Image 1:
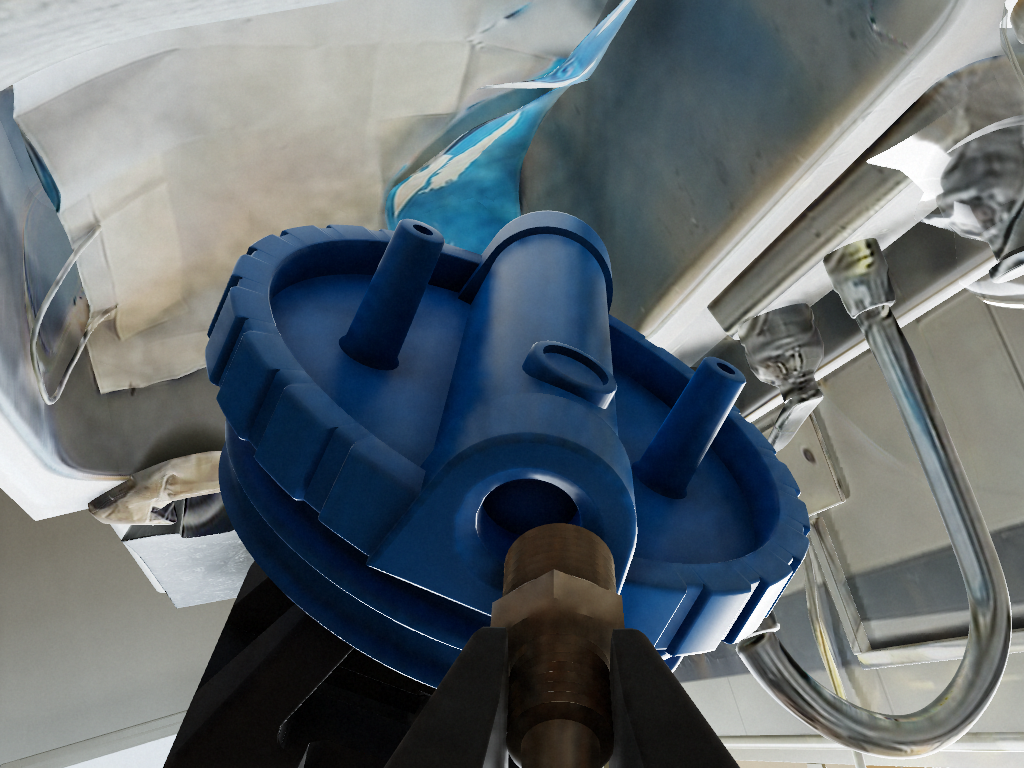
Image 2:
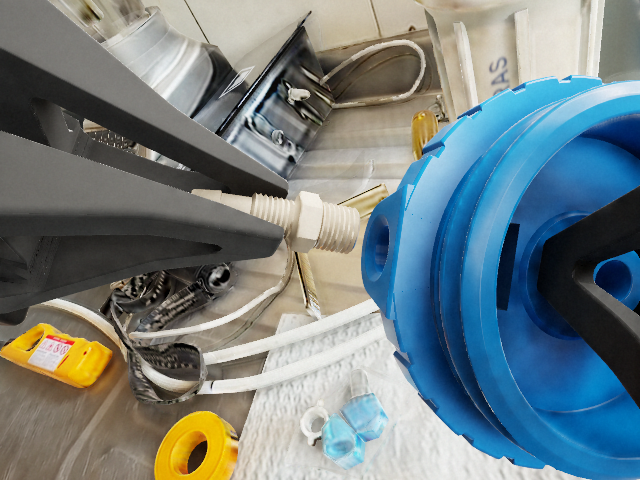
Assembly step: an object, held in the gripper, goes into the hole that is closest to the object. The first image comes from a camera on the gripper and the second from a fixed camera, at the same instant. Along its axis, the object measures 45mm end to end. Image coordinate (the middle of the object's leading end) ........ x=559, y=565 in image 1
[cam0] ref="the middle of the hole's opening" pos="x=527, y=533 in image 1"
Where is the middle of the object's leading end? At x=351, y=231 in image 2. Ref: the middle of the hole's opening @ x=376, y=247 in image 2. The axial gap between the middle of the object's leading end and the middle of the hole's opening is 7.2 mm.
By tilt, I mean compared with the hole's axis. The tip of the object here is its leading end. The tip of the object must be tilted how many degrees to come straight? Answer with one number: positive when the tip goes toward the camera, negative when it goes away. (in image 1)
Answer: -3.9°

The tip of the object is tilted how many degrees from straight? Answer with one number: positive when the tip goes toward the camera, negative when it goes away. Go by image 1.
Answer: +3.9°

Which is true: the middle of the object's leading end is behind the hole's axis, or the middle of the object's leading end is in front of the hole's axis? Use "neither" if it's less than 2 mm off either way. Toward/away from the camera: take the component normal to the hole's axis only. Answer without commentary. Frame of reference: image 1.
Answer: neither
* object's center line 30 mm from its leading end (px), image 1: x=560, y=754
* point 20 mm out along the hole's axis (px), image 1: x=521, y=628
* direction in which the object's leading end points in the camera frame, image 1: [0.03, -0.47, 0.88]
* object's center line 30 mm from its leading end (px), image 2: x=246, y=211
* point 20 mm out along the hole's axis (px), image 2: x=307, y=238
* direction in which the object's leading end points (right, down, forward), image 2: [0.95, 0.17, 0.25]
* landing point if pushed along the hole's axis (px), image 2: x=376, y=234
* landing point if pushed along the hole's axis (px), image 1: x=559, y=533

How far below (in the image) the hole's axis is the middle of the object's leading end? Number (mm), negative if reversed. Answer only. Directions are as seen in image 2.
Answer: -4

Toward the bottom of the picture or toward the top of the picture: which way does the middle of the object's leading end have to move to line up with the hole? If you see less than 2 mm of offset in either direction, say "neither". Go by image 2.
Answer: down
